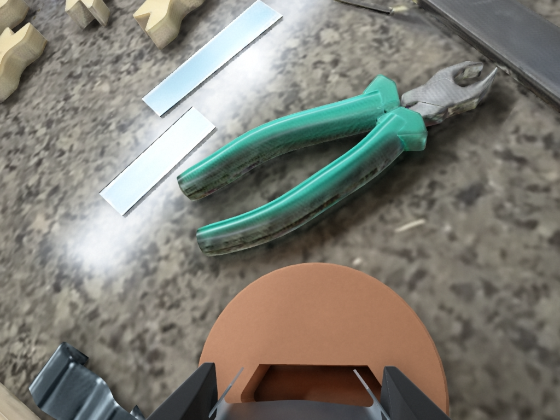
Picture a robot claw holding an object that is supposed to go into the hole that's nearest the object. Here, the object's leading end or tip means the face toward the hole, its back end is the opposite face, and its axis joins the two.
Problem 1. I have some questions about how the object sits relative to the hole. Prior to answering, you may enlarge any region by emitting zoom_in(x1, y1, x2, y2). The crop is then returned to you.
zoom_in(180, 160, 440, 420)
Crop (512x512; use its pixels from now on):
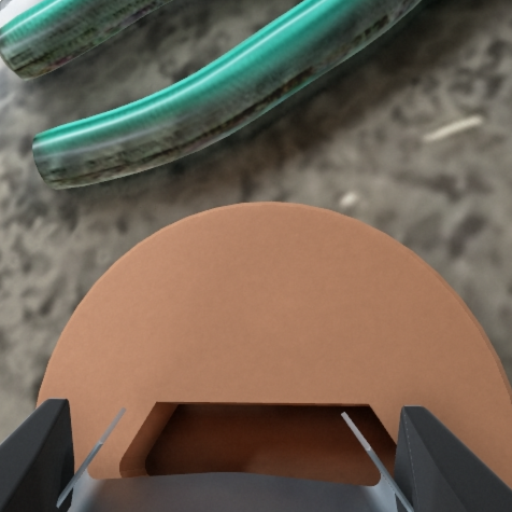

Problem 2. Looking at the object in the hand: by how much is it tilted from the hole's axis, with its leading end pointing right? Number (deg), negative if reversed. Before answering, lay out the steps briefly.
Leading end at x=232, y=448
20 mm back along its center line: x=233, y=486
If it were straight, that would be at x=202, y=451
The difference has a component of 29.6 px right
At about 7.47 px/mm, that's 29.6 / 7.47 = 4.0 mm
Its back end leans asin(4.0 / 20) = 12° that way, so its leading end points left
Answer: -12

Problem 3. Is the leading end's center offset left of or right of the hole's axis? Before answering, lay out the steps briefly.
Leading end at x=232, y=448, hole at x=259, y=444
Gap along the axis ≈ 8.0 mm
Pushed straight in, it lands at x=242, y=447
Its miss has a component of 17.0 px left
Scale that way ≈ 6.02 px/mm
Offset = 17.0 / 6.02 = 2.8 mm
Answer: left

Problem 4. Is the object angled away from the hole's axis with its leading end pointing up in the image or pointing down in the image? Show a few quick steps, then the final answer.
Leading end at x=232, y=448
20 mm back along its center line: x=233, y=486
If it were straight, that would be at x=202, y=451
The difference has a component of 34.5 px down in the image
At about 8.51 px/mm, that's 34.5 / 8.51 = 4.1 mm
Its back end leans asin(4.1 / 20) = 12° that way, so its leading end points up in the image
Answer: up

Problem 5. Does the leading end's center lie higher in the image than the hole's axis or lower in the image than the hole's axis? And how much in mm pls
lower, 0.4 mm
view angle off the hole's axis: 10 degrees
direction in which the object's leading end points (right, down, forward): [0.04, 0.20, 0.98]
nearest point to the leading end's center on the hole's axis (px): x=250, y=445
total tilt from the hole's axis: 16 degrees
